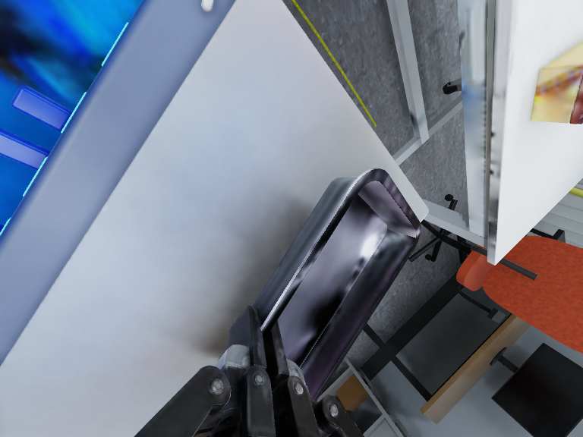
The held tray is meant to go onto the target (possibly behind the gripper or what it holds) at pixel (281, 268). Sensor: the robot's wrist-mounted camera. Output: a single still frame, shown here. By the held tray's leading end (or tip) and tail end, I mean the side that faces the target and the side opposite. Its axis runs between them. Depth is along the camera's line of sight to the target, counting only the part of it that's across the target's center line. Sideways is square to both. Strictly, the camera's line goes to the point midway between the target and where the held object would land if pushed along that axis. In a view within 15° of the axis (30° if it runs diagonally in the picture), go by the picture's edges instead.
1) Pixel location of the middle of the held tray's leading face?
[292, 318]
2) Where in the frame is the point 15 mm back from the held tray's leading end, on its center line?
[304, 333]
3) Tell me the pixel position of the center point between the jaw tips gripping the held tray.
[252, 321]
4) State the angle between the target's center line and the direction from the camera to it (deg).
45
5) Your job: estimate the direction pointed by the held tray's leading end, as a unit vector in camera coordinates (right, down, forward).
[-0.58, -0.38, 0.72]
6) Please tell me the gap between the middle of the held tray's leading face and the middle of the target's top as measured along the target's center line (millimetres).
38.2
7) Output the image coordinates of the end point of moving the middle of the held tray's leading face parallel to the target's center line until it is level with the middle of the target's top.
[273, 287]
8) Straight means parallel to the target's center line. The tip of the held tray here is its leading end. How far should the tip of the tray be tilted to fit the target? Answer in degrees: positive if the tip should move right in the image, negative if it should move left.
+8°
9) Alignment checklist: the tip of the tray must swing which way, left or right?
right
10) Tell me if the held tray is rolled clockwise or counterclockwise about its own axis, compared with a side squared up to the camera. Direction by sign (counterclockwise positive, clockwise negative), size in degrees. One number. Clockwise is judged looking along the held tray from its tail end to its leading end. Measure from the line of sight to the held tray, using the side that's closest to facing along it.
24
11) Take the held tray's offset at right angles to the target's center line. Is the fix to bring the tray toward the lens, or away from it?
Toward the lens, 13.4 mm.
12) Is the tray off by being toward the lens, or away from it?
Away from the lens, 13.4 mm.
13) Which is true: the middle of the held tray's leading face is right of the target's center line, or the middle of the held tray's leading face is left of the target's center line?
Left
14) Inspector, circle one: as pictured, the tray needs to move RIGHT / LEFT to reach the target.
Right
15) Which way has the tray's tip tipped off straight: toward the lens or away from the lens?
Toward the lens, by 4°.
